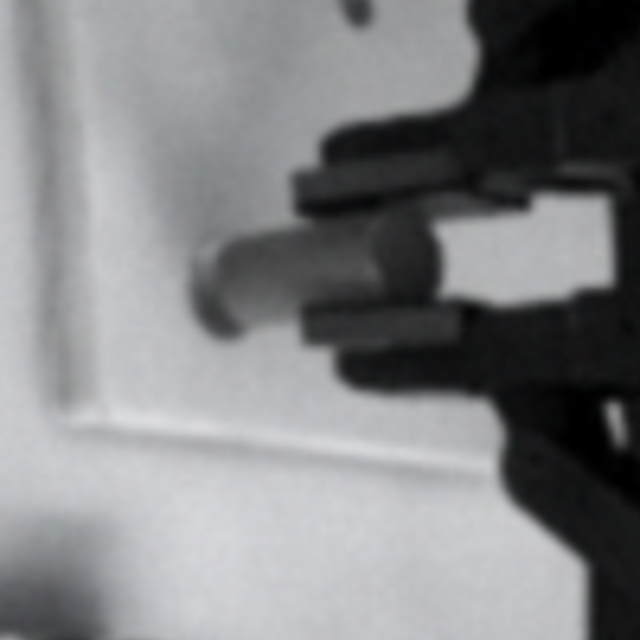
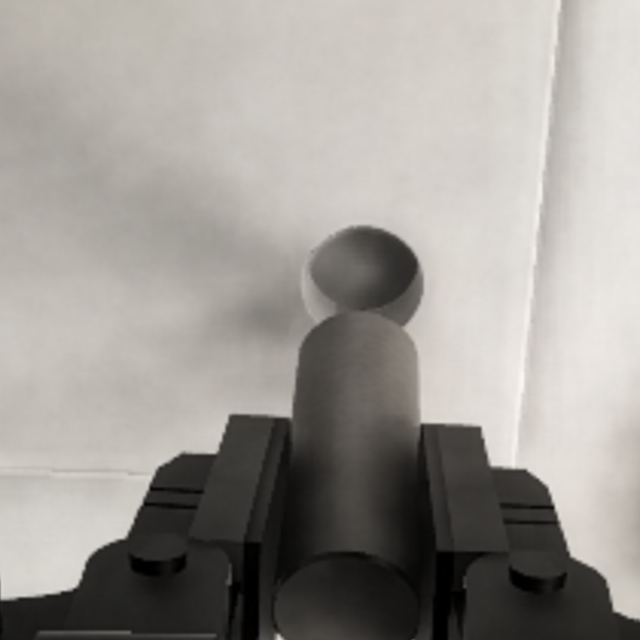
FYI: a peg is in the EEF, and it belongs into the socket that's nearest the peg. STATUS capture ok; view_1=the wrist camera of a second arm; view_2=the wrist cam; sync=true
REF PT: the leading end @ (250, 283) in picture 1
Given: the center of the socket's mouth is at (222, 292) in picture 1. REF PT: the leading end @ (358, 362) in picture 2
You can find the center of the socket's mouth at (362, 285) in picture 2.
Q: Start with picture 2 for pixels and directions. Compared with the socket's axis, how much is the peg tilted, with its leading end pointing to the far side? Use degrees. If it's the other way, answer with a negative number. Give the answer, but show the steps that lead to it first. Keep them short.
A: Leading end at (358, 362)
30 mm back along its center line: (351, 500)
If it were straight, that would be at (356, 458)
The difference has a component of 43.6 px to the far side
At about 7.86 px/mm, that's 43.6 / 7.86 = 5.5 mm
Its back end leans asin(5.5 / 30) = 11° that way, so its leading end points to the near side
Answer: -11

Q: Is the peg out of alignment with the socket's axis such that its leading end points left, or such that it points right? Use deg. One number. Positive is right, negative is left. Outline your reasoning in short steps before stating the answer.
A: Leading end at (358, 362)
30 mm back along its center line: (351, 500)
If it were straight, that would be at (356, 458)
The difference has a component of 3.8 px left
At about 8.76 px/mm, that's 3.8 / 8.76 = 0.4 mm
Its back end leans asin(0.4 / 30) = 1° that way, so its leading end points right
Answer: 1

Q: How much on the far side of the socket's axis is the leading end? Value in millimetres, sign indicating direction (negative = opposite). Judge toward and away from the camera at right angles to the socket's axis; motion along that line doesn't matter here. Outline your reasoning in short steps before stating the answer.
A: Picture 2: leading end at (358, 362), socket at (362, 285)
Picture 1: leading end at (250, 283), socket at (222, 292)
Let g be the gap along the axis, d the offset away from picture 2's camera, and s the offset to the right in picture 2
s ≈ -0.3 mm
In picture 2 it looks 10.2 mm out along the axis: 0.31 g + 0.95 d = 10.2
In picture 1 it looks 5.4 mm out along the axis: 0.69 g - 0.71 d - 0.1 s = 5.4
Solving: g = 14.1 mm, d = 6.1 mm
Answer: 6.1
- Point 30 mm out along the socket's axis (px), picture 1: (335, 282)
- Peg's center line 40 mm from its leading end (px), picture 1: (376, 261)
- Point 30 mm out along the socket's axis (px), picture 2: (361, 363)
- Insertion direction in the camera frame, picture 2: [-0.01, -0.40, 0.92]
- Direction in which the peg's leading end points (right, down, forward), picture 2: [0.01, -0.56, 0.83]
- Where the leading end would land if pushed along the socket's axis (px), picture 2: (359, 326)
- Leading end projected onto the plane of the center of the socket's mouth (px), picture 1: (198, 288)
